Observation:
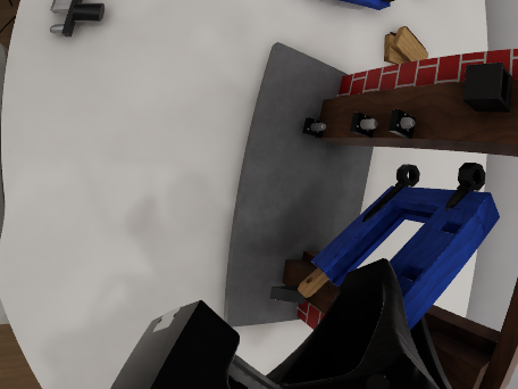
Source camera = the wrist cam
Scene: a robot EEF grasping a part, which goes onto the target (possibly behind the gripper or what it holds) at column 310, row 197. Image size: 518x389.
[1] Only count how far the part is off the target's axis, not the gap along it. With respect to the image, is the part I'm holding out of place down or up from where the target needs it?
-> down
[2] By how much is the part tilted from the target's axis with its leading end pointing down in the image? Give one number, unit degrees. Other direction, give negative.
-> 1.0
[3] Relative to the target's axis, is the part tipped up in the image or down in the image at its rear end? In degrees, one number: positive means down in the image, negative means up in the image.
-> -1.0
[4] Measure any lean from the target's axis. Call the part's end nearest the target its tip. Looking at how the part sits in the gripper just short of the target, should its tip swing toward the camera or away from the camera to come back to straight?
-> Its tip should swing 13.8° toward the camera.
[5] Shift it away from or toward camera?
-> Toward
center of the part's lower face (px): (359, 230)
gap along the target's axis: 59.1 mm
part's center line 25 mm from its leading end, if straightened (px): (388, 239)
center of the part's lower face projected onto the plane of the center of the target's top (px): (309, 213)
